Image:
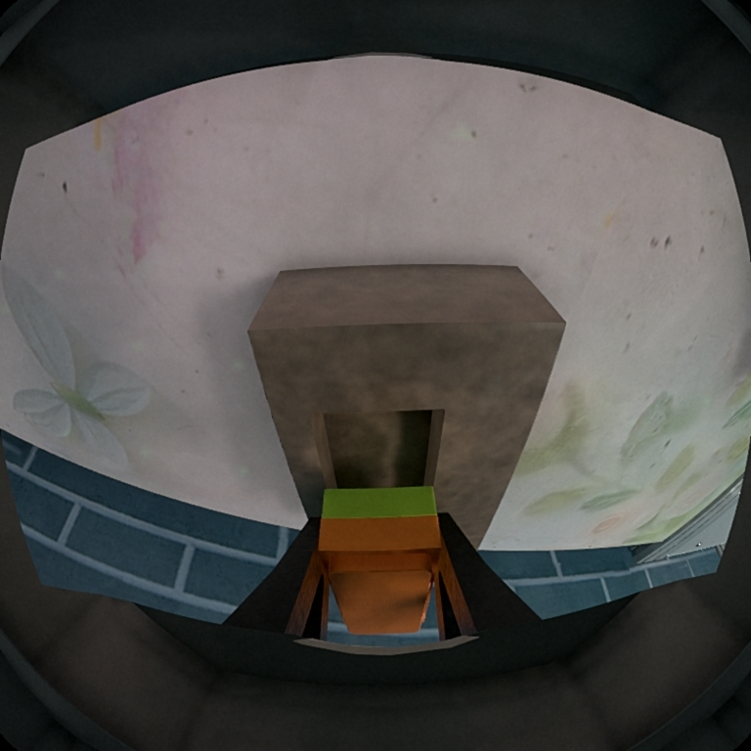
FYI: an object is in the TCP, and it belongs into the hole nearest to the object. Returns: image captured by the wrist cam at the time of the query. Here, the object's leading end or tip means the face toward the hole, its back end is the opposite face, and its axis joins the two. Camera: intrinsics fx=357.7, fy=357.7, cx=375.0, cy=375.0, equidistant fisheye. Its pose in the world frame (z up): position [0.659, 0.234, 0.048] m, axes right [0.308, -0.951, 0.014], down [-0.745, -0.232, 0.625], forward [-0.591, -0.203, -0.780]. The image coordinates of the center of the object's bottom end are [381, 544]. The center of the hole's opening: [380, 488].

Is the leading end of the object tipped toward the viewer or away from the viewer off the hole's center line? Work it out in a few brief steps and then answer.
If it were straight, the object would be seen about 66° from end-on
It's seen about 60° from end-on
Its back end leans 66 - 60 = 6° toward the viewer, so its leading end points away from the viewer
Final answer: away

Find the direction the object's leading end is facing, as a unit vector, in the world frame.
[-0.09, -0.04, -0.99]

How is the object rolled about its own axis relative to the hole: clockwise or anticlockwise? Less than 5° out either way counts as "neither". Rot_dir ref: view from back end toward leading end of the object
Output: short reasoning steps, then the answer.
Across its leading end, its midline runs from [337, 544] to [425, 541]
Matched to the hole, that would run from [337, 544] to [425, 542]
So it's rolled about 0°
Final answer: neither

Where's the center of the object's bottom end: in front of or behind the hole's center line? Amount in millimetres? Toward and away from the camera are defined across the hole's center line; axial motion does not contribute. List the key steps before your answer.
Leading end at [381, 544], hole at [380, 488]
Gap along the axis ≈ 5.7 mm
Pushed straight in, it lands at [381, 529]
Its miss has a component of 40.6 px away from the viewer
Scale that way ≈ 1.5 px/mm
Offset = 40.6 / 1.5 = 27.1 mm
Final answer: 27.1 mm behind

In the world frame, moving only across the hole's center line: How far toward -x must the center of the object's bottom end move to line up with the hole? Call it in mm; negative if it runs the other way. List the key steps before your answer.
Move to the right ≈ 0.1 mm, along [0.33, -0.94, 0.00]
Move away from the viewer ≈ -27.1 mm, along [-0.94, -0.33, 0.00]
x: 0.1 × 0.33 + -27.1 × -0.94 = 25.5 mm
Final answer: -25.5

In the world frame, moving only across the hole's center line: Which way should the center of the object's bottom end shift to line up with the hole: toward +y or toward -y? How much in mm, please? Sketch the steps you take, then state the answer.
Move to the right ≈ 0.1 mm, along [0.33, -0.94, 0.00]
Move away from the viewer ≈ -27.1 mm, along [-0.94, -0.33, 0.00]
y: 0.1 × -0.94 + -27.1 × -0.33 = 8.8 mm
Final answer: 8.8 mm +y

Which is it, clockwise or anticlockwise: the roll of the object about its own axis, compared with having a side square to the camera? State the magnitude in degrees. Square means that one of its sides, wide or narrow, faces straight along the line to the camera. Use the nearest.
1° anticlockwise

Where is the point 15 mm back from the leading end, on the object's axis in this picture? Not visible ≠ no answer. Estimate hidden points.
[382, 582]

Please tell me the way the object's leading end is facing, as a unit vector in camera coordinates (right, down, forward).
[-0.01, -0.54, 0.84]

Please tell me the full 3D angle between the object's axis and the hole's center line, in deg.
6
